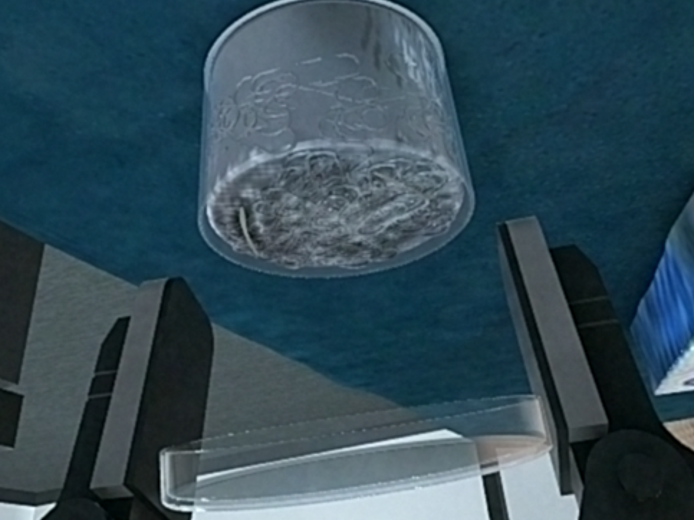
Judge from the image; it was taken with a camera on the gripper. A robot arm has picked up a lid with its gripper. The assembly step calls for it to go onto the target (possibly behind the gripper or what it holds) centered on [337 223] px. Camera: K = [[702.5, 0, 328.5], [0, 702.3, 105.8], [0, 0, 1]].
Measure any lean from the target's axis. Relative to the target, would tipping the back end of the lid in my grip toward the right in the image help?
No
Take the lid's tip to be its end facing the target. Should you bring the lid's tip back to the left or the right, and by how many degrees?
The right, 3.0°
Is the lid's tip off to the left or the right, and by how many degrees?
The left, 3.0°
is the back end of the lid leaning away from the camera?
yes
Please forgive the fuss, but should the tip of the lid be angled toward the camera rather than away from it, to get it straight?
No
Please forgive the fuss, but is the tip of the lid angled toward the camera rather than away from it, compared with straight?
Yes
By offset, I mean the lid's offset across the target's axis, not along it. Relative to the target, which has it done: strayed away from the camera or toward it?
toward
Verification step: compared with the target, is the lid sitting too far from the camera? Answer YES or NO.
NO
